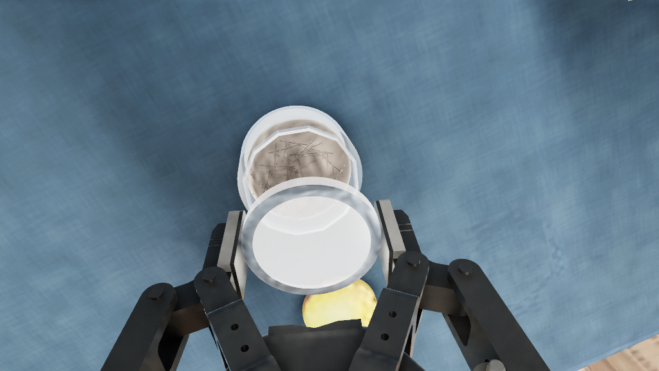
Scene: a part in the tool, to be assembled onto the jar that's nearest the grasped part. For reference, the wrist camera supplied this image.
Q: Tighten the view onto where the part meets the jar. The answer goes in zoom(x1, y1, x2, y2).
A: zoom(210, 50, 530, 370)
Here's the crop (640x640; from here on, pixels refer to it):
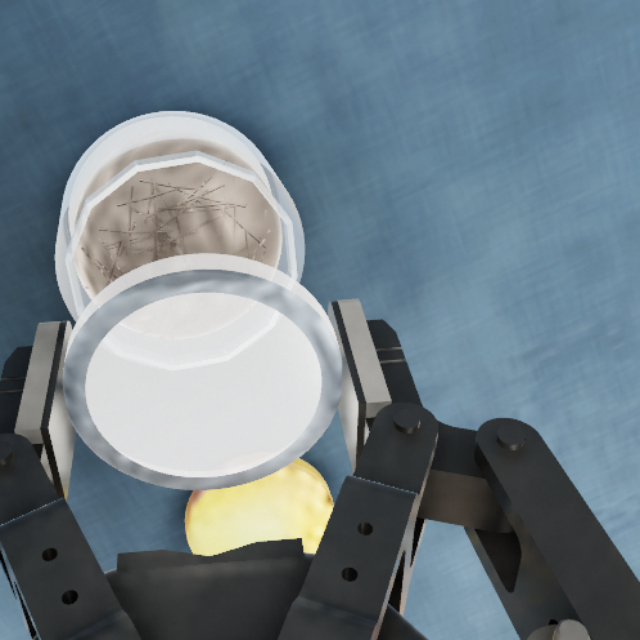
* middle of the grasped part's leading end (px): (203, 371)
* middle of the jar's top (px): (184, 269)
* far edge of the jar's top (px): (206, 367)
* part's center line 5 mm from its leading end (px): (204, 385)
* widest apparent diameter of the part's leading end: 273 px
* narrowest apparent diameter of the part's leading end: 216 px
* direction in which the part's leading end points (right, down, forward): [-0.07, -0.52, 0.85]
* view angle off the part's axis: 38°
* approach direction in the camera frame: [-0.15, -0.41, 0.90]
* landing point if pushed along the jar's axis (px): (195, 333)
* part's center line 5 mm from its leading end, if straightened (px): (206, 383)
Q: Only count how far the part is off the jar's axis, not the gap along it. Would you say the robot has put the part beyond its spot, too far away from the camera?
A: Yes
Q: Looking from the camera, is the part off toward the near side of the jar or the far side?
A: Far side
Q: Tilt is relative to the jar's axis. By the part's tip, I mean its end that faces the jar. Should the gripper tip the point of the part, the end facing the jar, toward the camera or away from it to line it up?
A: Away from it
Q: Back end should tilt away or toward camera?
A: toward
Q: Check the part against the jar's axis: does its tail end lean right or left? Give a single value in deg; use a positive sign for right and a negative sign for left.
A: -6
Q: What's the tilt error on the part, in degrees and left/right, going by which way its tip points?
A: 6° right
